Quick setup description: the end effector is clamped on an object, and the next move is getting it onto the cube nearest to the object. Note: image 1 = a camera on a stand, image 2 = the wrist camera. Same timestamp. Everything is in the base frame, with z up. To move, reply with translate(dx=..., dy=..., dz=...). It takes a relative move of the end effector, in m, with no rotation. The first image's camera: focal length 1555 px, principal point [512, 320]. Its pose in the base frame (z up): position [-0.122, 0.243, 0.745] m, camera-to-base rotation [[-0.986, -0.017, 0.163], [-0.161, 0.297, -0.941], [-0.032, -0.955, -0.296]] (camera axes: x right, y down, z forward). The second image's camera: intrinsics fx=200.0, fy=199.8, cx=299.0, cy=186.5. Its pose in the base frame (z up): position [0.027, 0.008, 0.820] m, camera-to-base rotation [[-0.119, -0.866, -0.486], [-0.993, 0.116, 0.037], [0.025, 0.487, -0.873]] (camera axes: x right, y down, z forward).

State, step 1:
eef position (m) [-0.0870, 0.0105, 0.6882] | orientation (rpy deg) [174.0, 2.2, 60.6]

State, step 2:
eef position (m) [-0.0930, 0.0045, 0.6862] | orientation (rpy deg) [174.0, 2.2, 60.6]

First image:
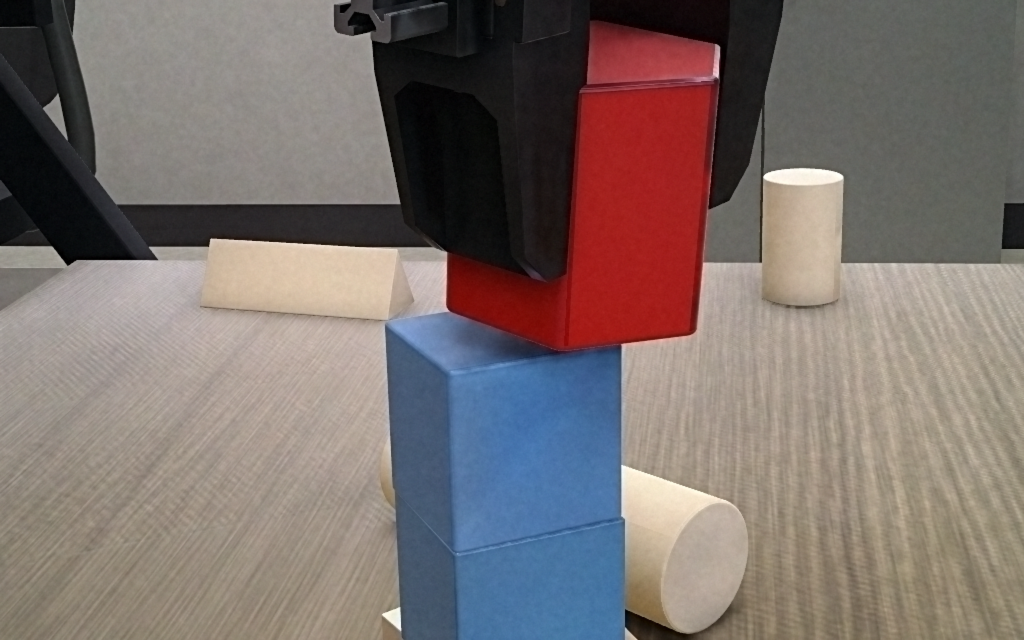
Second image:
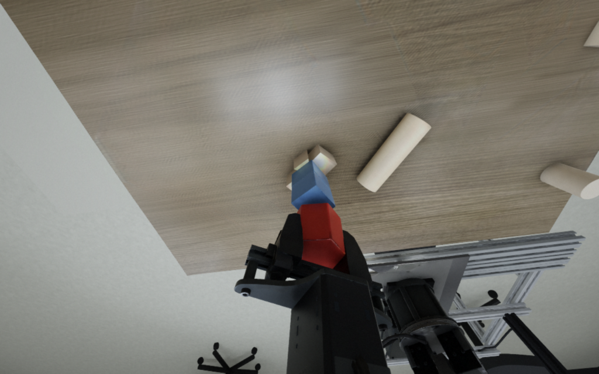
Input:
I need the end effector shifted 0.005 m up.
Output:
translate(dx=0.0000, dy=0.0000, dz=0.0050)

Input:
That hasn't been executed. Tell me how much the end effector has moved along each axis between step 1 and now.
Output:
[-0.0060, -0.0060, -0.0020]
